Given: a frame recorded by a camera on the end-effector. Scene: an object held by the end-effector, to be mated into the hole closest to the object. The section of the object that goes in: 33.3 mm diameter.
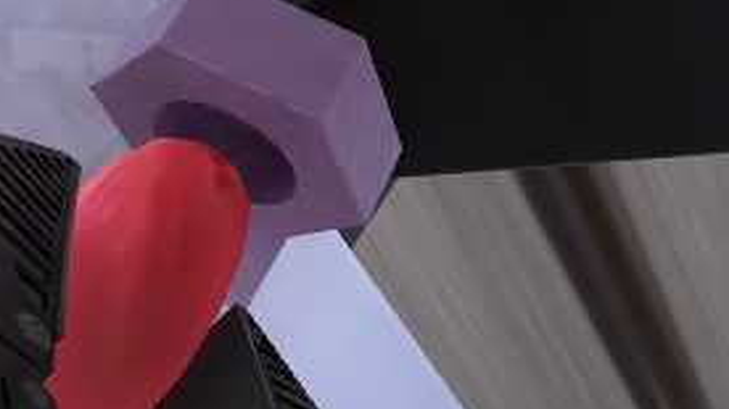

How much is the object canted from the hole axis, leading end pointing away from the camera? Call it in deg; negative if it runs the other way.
-13

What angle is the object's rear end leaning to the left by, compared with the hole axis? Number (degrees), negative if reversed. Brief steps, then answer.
Leading end at [217, 156]
50 mm back along its center line: [61, 361]
If it were straight, that would be at [87, 374]
The difference has a component of 29.2 px to the left
At about 5.51 px/mm, that's 29.2 / 5.51 = 5.3 mm
Its rear end leans asin(5.3 / 50) = 6° that way, so its leading end points to the right
Answer: +6

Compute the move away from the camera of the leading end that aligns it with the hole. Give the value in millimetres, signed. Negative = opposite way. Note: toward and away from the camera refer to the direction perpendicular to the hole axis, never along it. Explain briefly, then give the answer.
Leading end at [217, 156], hole at [222, 155]
Gap along the axis ≈ 5.8 mm
Pushed straight in, it lands at [229, 134]
Its miss has a component of 21.5 px nearer to the camera
Scale that way ≈ 2.26 px/mm
Offset = 21.5 / 2.26 = 9.5 mm
Answer: +9.5

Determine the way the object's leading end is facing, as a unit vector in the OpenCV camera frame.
[0.59, -0.78, 0.22]

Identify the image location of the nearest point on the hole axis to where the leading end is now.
[210, 176]
